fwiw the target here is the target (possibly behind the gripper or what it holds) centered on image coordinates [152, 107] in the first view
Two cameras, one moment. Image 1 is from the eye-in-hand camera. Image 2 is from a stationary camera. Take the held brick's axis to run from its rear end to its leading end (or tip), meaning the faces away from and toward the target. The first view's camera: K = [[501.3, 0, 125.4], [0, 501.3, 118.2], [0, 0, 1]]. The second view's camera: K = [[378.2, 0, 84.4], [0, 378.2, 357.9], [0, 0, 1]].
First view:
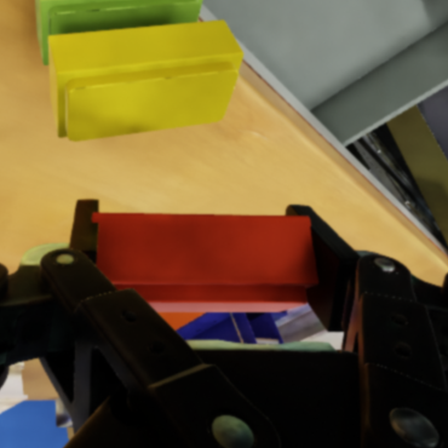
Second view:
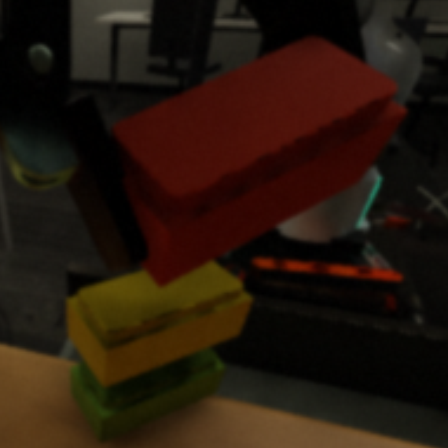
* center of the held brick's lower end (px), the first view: [192, 227]
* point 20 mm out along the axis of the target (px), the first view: [170, 153]
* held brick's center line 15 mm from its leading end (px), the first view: [195, 276]
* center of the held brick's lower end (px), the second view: [225, 195]
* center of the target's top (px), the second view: [161, 287]
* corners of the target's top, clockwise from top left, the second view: [73, 289], [202, 251], [248, 286], [108, 334]
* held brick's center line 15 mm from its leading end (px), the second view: [241, 144]
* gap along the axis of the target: 38.9 mm
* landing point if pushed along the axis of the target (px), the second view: [195, 308]
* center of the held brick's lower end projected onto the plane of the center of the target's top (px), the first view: [157, 134]

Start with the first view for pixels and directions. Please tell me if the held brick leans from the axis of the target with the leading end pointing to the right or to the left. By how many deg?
right, 17°

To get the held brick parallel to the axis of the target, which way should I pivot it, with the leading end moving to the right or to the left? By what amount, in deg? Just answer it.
left, 17°

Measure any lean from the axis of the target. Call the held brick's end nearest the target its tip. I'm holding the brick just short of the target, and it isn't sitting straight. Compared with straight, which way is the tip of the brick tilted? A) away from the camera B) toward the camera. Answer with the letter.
B

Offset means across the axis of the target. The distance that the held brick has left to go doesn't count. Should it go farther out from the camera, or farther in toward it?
Farther in toward the camera, 15.6 mm.

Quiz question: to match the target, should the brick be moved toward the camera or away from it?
Toward it

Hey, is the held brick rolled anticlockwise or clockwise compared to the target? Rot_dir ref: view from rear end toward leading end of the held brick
anticlockwise

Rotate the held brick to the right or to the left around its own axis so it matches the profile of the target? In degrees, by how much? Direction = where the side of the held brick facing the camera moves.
right, 2°

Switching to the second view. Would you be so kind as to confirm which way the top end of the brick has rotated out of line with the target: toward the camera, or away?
Toward

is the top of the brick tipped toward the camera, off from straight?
yes
